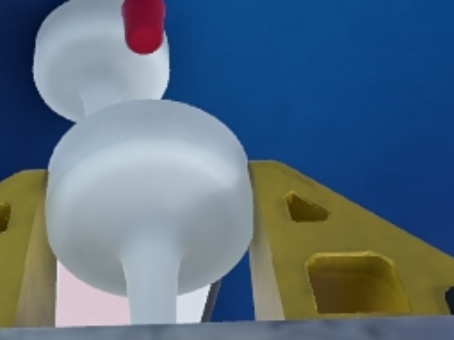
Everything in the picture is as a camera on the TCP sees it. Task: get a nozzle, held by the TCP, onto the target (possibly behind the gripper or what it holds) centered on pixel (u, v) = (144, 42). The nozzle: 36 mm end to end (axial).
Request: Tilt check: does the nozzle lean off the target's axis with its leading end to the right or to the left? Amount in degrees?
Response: left, 0.2 degrees
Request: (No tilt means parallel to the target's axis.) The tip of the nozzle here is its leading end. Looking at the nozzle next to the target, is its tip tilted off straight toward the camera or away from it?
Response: Its tip is tilted off away from the camera.
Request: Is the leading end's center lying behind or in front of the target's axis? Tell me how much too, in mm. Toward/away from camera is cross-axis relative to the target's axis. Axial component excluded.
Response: behind, 1.5 mm
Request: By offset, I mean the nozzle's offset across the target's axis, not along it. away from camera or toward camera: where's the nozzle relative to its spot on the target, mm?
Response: away from camera, 1.5 mm
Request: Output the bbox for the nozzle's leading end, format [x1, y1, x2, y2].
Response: [47, 98, 249, 254]
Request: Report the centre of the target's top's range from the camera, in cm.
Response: 16.3 cm
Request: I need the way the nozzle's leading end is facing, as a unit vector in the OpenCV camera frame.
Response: [0.00, -0.63, 0.77]
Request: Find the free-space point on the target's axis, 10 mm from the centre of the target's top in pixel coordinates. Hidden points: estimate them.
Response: (145, 77)
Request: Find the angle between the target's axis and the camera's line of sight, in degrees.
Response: 37.7 degrees
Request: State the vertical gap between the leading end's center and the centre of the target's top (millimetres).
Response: 34.0 mm
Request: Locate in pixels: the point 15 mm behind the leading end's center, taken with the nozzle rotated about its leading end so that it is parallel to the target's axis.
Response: (150, 256)
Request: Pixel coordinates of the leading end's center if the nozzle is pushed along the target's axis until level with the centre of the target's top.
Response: (144, 49)
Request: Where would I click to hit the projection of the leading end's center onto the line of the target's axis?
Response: (148, 175)
